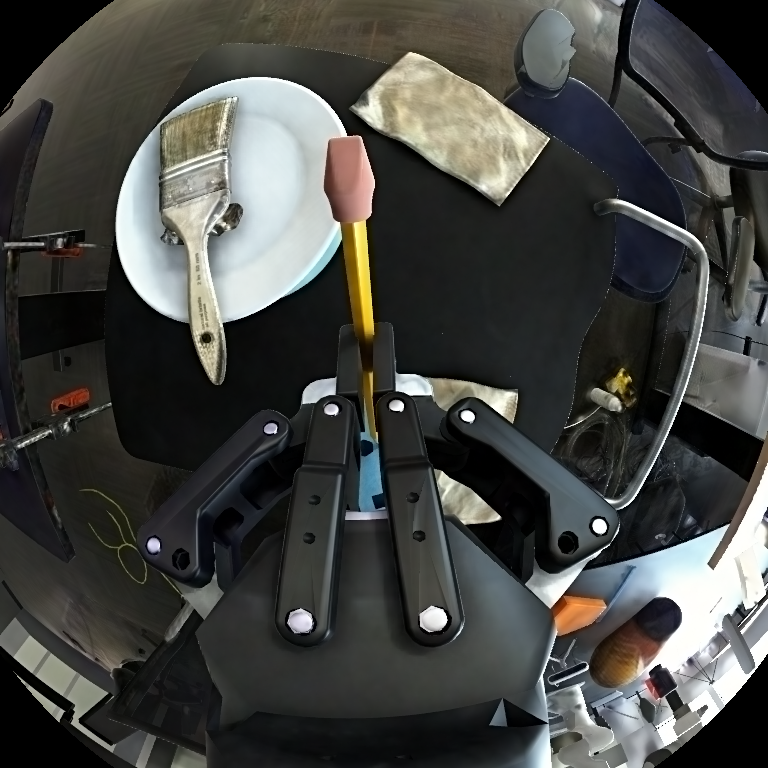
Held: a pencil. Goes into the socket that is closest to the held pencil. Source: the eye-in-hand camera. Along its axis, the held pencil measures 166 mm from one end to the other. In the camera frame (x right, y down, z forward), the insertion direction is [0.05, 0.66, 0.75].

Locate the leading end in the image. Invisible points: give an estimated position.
[377, 443]
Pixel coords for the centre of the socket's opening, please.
[364, 447]
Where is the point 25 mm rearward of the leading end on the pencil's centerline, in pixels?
[375, 424]
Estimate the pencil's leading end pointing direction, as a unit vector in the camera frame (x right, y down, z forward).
[0.03, 0.58, 0.81]
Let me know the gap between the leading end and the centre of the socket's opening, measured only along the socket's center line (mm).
0.4
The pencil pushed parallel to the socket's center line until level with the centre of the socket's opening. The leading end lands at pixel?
[377, 443]
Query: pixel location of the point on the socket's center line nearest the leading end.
[364, 447]
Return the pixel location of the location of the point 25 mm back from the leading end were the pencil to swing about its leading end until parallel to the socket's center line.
[374, 420]
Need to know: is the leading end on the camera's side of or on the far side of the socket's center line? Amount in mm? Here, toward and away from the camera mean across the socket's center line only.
1.4 mm to the far side
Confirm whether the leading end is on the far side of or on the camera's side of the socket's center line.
Far side
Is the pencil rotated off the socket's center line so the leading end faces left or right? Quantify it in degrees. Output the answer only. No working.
0°
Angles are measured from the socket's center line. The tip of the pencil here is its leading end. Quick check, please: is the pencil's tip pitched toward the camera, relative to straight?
No
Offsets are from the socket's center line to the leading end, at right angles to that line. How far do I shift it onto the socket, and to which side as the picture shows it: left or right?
8.5 mm to the left
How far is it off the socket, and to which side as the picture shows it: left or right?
8.5 mm to the right
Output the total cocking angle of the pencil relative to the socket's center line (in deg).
6
